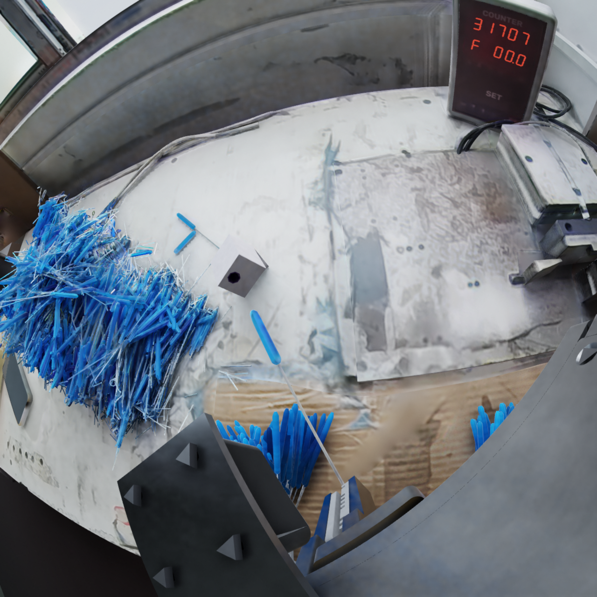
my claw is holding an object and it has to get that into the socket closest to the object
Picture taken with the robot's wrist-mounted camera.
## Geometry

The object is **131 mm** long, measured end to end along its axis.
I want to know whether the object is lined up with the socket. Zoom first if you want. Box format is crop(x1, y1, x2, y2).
crop(180, 250, 280, 350)
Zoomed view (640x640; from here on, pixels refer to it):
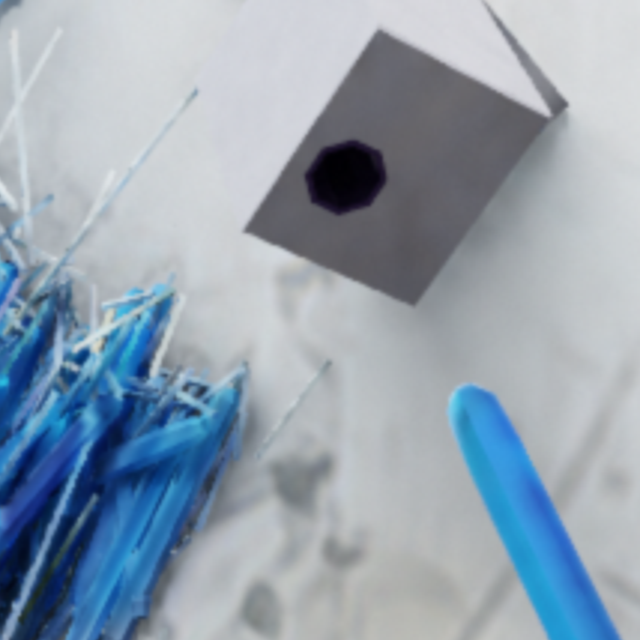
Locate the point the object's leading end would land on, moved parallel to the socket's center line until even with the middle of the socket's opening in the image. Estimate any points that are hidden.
[379, 198]
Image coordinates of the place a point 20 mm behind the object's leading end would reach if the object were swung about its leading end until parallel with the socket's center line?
[519, 515]
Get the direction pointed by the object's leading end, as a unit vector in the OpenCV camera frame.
[-0.42, -0.65, 0.63]
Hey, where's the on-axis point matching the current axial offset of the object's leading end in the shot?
[426, 372]
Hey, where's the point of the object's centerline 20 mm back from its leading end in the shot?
[532, 533]
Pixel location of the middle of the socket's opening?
[346, 177]
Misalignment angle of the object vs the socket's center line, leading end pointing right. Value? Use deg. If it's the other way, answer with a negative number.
-1
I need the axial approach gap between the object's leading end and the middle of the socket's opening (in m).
0.040 m
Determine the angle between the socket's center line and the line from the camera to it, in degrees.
32°
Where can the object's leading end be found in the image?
[464, 393]
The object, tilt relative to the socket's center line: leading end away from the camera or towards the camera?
Towards
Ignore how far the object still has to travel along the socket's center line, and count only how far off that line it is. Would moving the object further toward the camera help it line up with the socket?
Yes
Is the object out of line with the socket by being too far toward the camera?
No
